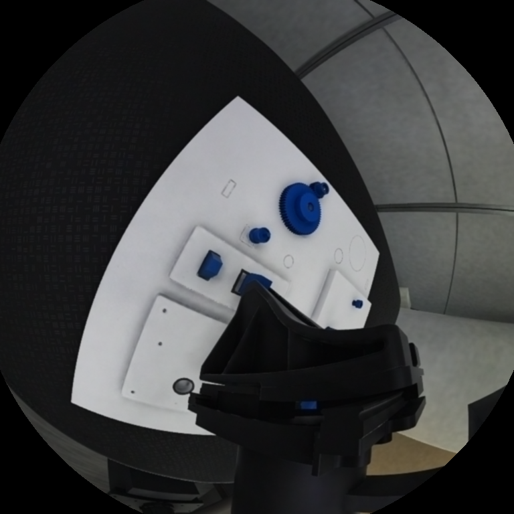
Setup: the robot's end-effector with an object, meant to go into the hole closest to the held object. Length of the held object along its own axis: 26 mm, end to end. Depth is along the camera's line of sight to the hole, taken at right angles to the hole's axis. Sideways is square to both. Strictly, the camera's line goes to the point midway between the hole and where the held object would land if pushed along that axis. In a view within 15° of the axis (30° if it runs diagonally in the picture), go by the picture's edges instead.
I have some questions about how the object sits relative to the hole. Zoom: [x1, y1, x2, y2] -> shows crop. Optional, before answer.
[200, 220, 300, 320]
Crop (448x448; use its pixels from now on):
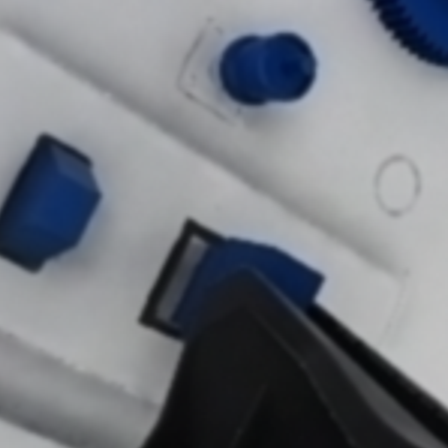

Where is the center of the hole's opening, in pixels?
[192, 284]

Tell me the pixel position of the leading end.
[203, 292]

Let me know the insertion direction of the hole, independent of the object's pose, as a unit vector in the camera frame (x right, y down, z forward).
[-0.53, -0.03, 0.85]

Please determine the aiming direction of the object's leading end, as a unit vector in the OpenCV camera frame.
[-0.50, -0.03, 0.87]

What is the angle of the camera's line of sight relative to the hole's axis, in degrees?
29 degrees

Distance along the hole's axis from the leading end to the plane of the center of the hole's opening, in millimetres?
9.4 mm

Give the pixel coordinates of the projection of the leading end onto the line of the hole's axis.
[214, 291]

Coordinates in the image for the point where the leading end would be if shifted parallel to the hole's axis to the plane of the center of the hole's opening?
[182, 285]
